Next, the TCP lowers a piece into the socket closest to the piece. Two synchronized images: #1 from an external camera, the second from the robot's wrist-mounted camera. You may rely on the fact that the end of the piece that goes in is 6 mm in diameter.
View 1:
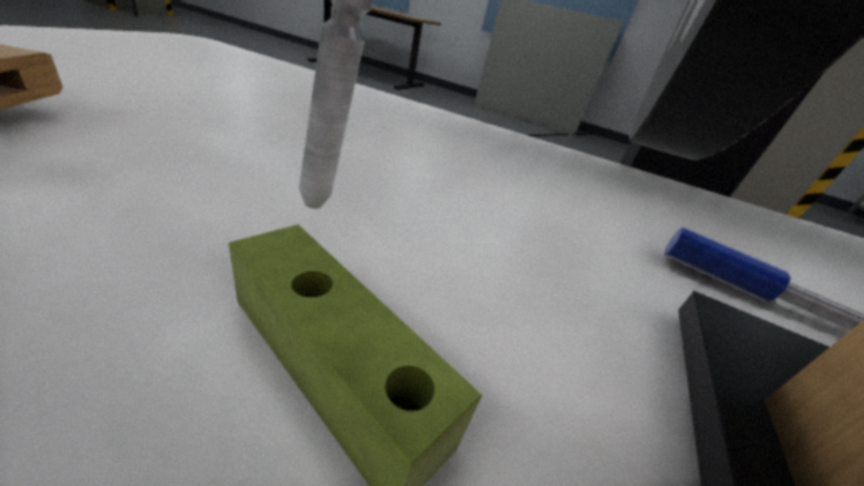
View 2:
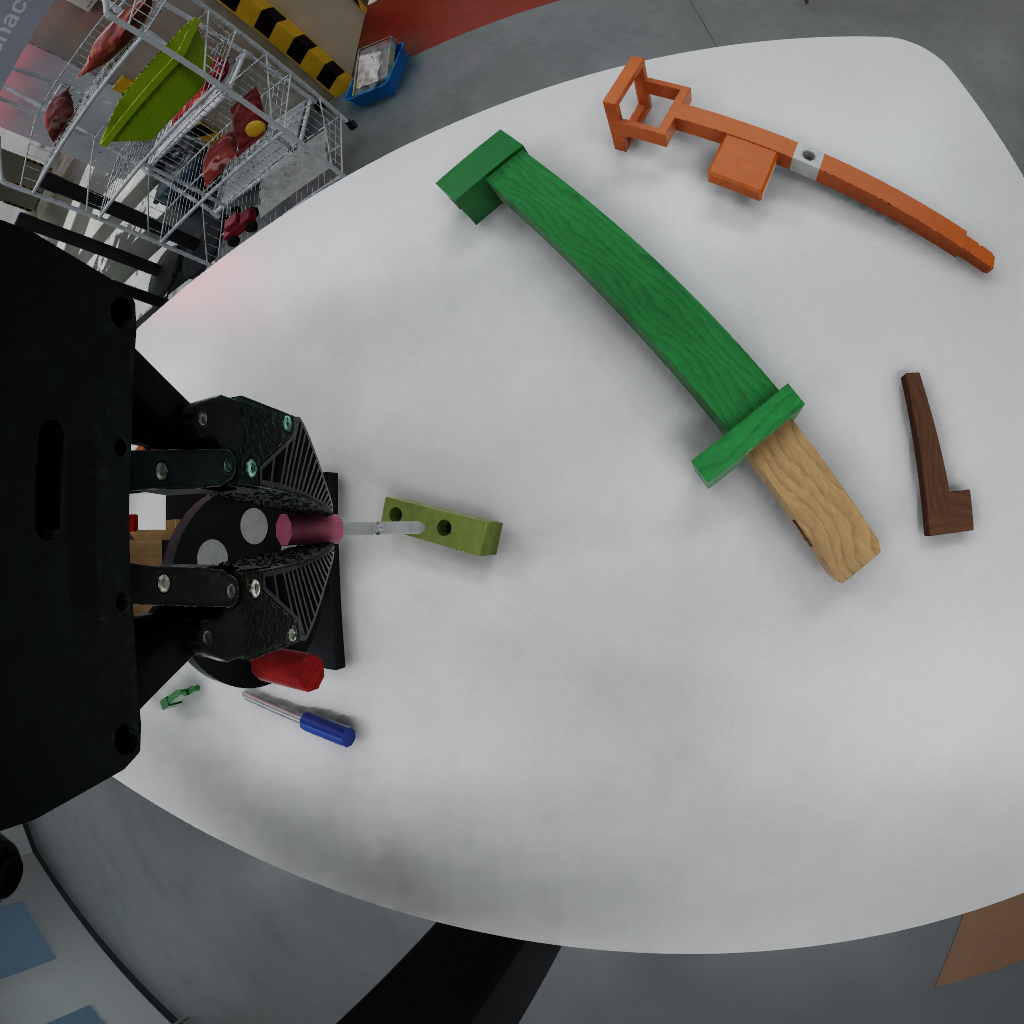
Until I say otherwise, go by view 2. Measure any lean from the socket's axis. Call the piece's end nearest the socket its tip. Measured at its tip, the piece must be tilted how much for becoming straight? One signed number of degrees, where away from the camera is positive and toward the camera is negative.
+10°
